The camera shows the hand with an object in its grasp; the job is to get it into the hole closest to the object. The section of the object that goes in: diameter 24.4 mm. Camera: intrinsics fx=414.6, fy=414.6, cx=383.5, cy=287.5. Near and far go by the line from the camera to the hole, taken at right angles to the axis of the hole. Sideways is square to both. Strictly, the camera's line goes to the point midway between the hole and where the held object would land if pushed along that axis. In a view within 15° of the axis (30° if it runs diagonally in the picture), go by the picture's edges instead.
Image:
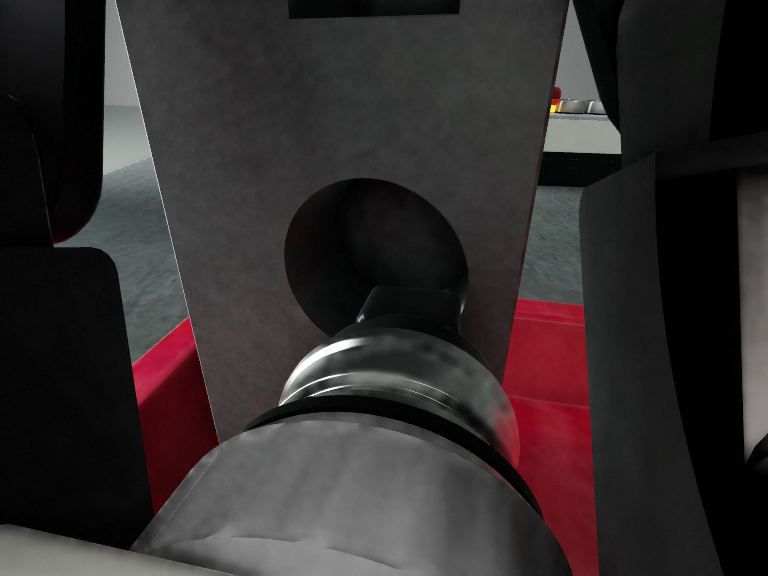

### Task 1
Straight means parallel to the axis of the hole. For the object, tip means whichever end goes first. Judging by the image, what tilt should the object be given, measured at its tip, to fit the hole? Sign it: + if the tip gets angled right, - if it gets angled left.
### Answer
4.2°
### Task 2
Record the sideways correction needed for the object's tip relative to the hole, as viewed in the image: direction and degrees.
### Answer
Right, 4.2°
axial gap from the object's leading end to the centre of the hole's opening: 7.3 mm
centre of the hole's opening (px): [370, 275]
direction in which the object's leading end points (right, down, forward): [0.19, -0.39, 0.90]
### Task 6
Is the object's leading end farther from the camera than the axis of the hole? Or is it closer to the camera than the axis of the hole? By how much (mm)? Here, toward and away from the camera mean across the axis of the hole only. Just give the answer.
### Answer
farther, 3.5 mm
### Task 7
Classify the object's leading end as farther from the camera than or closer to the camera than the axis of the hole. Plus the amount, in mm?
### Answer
farther, 3.5 mm
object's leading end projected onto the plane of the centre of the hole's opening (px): [423, 330]
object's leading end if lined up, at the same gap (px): [353, 298]
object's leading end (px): [412, 357]
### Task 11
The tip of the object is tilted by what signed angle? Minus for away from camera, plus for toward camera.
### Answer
-5.8°
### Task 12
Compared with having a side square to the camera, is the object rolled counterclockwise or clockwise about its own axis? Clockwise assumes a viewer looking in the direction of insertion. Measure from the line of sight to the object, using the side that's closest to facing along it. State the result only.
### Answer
counterclockwise
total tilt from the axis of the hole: 7.2°
